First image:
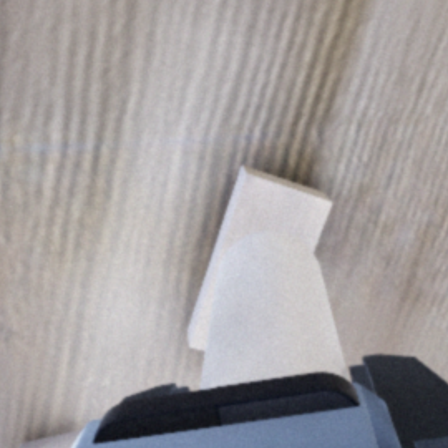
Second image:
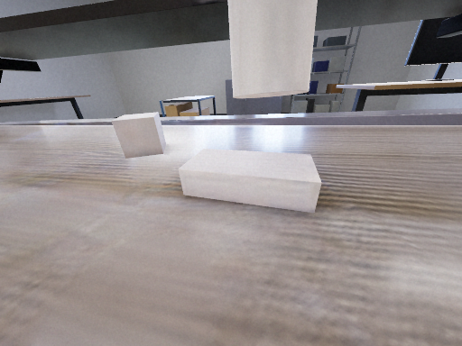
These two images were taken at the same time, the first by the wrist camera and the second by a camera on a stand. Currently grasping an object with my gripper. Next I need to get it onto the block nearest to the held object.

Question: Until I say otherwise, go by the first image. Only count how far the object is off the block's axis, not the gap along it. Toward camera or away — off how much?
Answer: 8 mm toward the camera.

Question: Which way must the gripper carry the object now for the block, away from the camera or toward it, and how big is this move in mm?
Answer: Away from the camera, 8 mm.

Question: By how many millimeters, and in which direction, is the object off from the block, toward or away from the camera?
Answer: 8 mm toward the camera

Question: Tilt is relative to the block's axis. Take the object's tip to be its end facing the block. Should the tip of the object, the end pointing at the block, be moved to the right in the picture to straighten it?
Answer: No
